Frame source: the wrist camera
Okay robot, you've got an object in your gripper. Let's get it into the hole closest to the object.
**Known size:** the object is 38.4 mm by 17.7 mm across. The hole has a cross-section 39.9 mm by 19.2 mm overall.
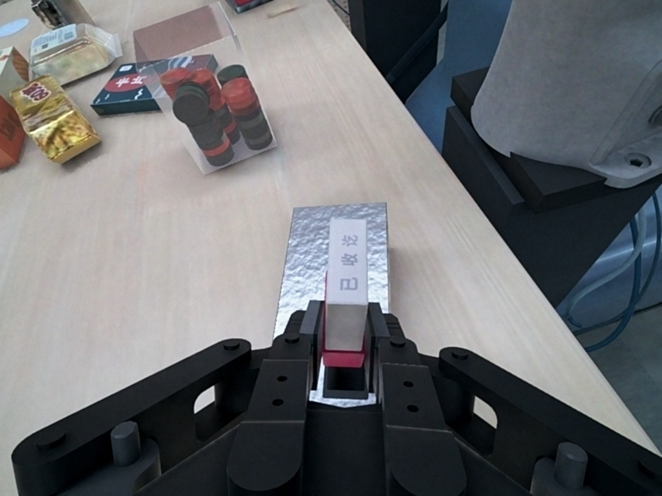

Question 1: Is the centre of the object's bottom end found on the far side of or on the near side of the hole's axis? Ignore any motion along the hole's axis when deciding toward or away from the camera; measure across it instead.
far side
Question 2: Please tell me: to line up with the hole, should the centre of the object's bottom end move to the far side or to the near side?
near side
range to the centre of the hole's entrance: 19.6 cm
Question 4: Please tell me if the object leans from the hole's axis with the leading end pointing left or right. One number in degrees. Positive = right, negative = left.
-8
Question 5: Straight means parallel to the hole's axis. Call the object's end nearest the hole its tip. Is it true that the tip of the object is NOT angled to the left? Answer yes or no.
no
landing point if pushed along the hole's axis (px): (348, 341)
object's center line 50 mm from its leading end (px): (346, 279)
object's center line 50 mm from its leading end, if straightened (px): (323, 276)
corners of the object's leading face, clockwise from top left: (326, 290), (360, 291), (361, 367), (322, 366)
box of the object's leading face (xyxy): [322, 290, 361, 367]
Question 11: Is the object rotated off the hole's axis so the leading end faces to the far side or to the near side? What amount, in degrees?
far side, 5°
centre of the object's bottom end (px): (342, 326)
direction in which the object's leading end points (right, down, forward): [0.00, 0.54, 0.84]
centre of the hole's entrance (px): (347, 350)
